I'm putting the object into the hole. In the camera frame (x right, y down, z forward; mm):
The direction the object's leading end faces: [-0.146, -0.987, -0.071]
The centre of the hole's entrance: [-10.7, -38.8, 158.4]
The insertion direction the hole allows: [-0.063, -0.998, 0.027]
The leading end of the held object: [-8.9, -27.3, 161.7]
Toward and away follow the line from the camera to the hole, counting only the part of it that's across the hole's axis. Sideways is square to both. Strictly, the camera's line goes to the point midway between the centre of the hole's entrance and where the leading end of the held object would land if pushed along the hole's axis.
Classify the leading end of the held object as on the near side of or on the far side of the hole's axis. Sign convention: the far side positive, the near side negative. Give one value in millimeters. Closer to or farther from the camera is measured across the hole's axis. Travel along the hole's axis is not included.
3.6
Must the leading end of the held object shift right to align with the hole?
no
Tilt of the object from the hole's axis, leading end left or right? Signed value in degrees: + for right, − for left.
-5
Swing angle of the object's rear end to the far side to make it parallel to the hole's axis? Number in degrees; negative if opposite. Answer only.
-5
